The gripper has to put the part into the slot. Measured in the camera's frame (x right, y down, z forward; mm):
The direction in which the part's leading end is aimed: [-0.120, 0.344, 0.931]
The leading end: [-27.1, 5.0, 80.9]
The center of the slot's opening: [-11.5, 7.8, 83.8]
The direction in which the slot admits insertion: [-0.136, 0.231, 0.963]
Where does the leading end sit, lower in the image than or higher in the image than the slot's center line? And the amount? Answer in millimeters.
higher, 2.0 mm
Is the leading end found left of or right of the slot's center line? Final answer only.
left
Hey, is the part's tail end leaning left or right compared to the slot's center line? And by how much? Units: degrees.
left, 1°
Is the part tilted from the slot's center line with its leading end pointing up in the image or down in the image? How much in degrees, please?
down, 7°
